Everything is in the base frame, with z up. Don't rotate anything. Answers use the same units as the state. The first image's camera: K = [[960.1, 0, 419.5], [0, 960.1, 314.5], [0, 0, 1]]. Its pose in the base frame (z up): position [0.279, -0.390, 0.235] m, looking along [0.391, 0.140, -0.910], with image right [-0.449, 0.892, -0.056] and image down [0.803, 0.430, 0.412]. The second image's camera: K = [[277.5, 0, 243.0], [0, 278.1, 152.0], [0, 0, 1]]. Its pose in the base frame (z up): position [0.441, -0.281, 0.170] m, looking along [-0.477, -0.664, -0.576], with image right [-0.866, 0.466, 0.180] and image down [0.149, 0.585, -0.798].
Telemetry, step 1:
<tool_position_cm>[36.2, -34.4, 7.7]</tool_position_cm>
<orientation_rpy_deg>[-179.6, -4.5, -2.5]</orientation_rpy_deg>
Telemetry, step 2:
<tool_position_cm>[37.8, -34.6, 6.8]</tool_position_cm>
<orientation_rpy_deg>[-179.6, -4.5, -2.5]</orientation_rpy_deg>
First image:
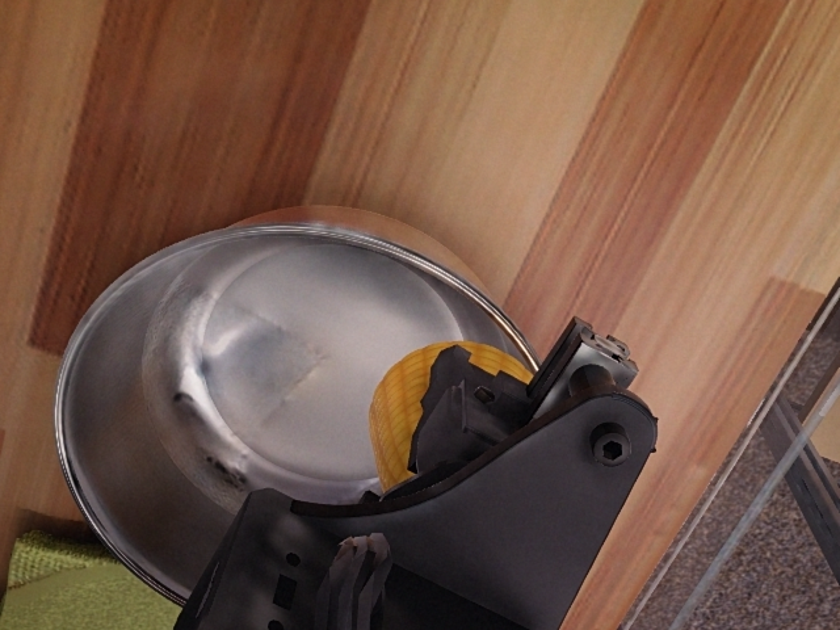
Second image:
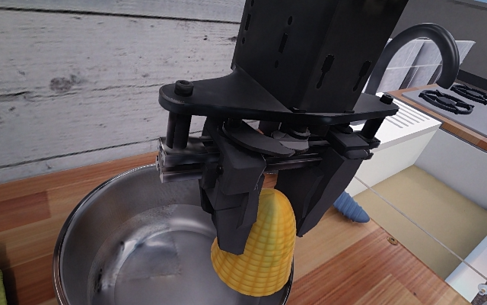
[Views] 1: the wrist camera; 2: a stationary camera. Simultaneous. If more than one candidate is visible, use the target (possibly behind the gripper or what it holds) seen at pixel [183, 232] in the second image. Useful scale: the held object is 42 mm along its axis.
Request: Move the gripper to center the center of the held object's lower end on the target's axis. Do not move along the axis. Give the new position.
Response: [40.4, -37.2, 6.8]
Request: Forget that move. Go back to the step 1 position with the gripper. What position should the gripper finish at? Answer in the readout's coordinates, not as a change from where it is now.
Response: [36.2, -34.4, 7.7]
